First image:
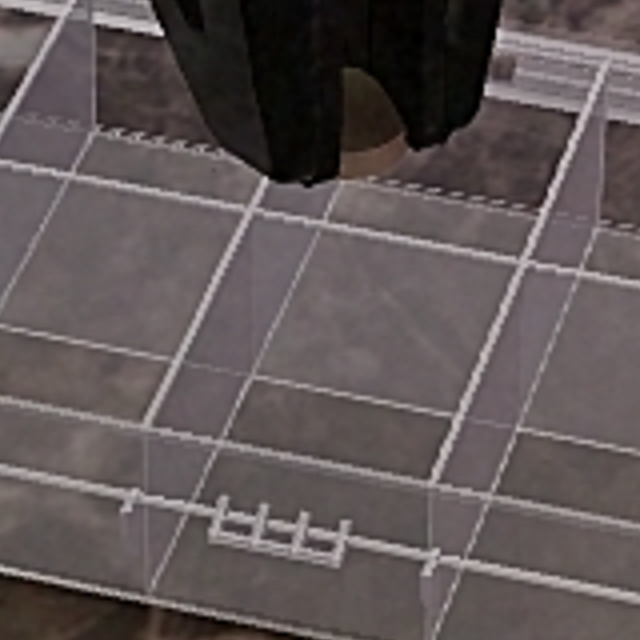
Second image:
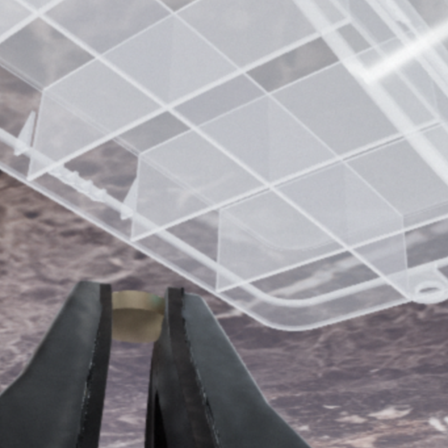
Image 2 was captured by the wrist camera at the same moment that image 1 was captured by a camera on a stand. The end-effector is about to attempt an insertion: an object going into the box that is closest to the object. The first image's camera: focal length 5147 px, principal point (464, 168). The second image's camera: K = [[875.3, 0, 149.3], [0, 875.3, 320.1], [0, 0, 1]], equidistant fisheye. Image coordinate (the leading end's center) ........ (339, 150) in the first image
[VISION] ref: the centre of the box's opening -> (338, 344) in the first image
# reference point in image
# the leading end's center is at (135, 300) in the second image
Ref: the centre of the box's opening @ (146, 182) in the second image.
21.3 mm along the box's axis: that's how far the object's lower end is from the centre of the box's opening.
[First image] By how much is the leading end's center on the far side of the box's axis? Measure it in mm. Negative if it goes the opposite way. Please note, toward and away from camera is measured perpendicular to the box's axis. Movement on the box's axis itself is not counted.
0
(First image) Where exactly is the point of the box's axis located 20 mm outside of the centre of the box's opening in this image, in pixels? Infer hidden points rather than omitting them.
(341, 161)
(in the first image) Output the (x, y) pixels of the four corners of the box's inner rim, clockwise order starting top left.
(254, 213), (518, 263), (427, 483), (149, 427)
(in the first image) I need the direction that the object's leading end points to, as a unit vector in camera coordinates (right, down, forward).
[-0.02, 0.79, 0.61]
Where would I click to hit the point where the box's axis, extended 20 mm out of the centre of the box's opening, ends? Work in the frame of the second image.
(138, 292)
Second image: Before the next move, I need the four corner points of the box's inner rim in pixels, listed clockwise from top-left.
(30, 181), (167, 110), (265, 185), (130, 240)
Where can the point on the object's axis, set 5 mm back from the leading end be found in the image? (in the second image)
(133, 330)
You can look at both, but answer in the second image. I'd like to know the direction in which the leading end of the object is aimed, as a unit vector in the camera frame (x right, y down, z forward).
[0.06, -0.90, 0.43]
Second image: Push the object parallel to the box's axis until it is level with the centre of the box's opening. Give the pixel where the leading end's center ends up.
(145, 183)
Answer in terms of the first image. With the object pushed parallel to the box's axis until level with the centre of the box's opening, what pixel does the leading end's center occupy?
(336, 346)
